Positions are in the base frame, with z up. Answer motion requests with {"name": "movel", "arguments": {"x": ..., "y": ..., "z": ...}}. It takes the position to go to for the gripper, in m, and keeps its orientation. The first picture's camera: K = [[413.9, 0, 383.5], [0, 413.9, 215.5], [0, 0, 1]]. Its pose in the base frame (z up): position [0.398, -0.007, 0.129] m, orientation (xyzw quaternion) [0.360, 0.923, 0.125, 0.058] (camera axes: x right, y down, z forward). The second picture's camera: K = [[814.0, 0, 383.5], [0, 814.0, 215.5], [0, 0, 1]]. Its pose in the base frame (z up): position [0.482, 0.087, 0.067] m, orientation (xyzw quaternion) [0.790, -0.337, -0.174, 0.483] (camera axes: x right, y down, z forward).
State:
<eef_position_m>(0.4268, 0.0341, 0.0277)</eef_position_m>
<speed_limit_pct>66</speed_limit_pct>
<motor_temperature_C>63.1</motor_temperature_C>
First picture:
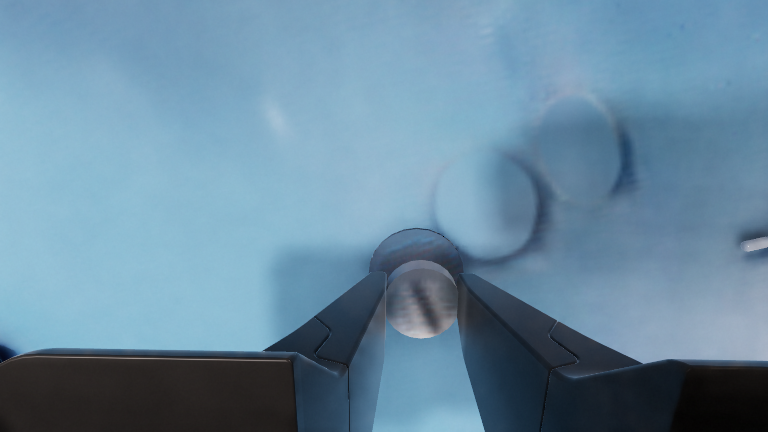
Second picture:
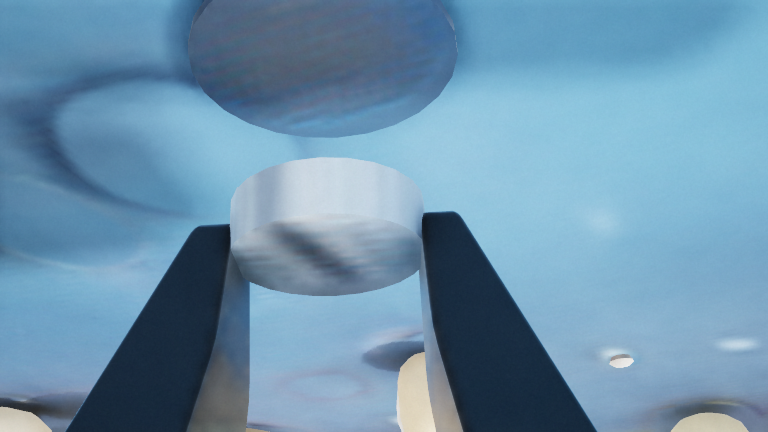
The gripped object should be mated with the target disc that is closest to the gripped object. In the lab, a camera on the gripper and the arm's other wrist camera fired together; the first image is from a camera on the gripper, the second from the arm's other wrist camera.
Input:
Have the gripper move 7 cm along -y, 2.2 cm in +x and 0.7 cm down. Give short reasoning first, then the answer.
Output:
Now at (0.4268, 0.0341, 0.0277)
Move by (0.0220, -0.0700, -0.0070)
x: 0.4268 + 0.0220 = 0.4488
y: 0.0341 - 0.0700 = -0.0359
z: 0.0277 - 0.0070 = 0.0207
So: {"name": "movel", "arguments": {"x": 0.4488, "y": -0.0359, "z": 0.0207}}
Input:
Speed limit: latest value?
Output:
66%
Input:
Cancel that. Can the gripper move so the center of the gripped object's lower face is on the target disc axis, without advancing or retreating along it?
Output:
{"name": "movel", "arguments": {"x": 0.4281, "y": 0.0354, "z": 0.0277}}
